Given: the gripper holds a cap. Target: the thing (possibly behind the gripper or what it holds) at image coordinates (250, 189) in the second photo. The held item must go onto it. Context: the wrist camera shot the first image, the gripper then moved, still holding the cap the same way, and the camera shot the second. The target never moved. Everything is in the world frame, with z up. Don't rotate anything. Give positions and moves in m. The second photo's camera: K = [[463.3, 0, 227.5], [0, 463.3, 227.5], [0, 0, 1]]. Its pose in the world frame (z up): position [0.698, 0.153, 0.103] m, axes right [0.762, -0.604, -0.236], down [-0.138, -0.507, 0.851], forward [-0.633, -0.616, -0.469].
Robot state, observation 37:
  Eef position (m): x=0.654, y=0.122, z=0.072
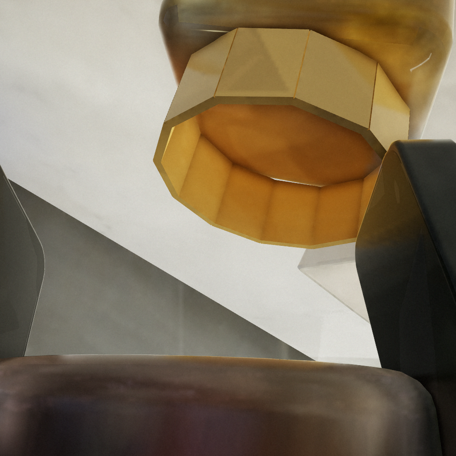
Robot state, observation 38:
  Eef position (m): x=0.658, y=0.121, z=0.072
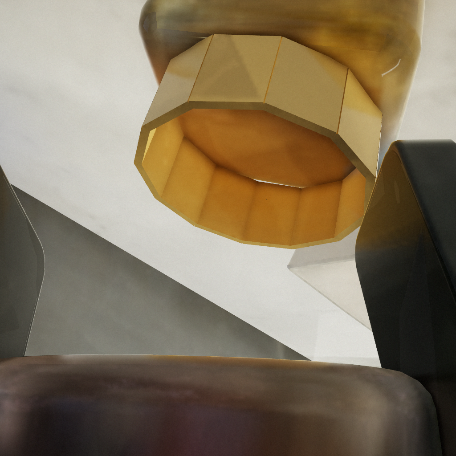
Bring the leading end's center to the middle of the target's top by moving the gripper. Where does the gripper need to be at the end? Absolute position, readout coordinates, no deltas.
x=0.651, y=0.113, z=0.041

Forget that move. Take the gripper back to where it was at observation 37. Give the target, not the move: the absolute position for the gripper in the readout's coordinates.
x=0.654, y=0.122, z=0.072
